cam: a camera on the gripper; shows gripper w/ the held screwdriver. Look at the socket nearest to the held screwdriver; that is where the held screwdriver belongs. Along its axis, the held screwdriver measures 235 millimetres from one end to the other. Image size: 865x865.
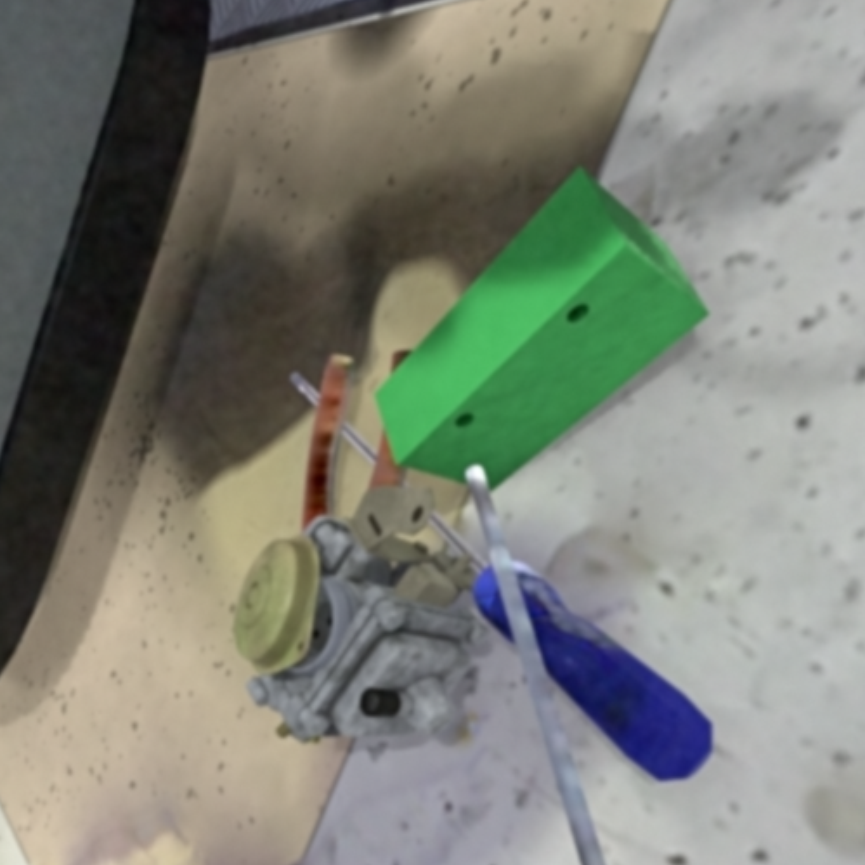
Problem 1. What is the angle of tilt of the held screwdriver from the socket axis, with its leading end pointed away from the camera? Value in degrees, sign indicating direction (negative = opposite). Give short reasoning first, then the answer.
If it were straight, the held screwdriver would be seen about 58° from end-on
It's seen about 50° from end-on
Its rear end leans 58 - 50 = 8° nearer to the camera, so its leading end points further from the camera
So: +8
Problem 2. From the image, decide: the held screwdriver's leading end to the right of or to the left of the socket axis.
Left
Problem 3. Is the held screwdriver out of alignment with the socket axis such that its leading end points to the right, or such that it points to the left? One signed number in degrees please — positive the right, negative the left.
+4
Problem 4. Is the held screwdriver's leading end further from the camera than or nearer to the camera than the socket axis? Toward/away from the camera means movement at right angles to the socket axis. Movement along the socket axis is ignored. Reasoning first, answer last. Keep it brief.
Leading end at [473, 470], socket at [464, 420]
Gap along the axis ≈ 25.9 mm
Pushed straight in, it lands at [451, 409]
Its miss has a component of 14.9 px nearer to the camera
Scale that way ≈ 1.76 px/mm
Offset = 14.9 / 1.76 = 8.5 mm
So: Nearer
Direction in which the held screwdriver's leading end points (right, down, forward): [-0.17, -0.83, 0.53]
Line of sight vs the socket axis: 54°
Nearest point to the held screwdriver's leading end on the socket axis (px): [487, 479]
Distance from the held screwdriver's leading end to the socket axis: 9.0 mm
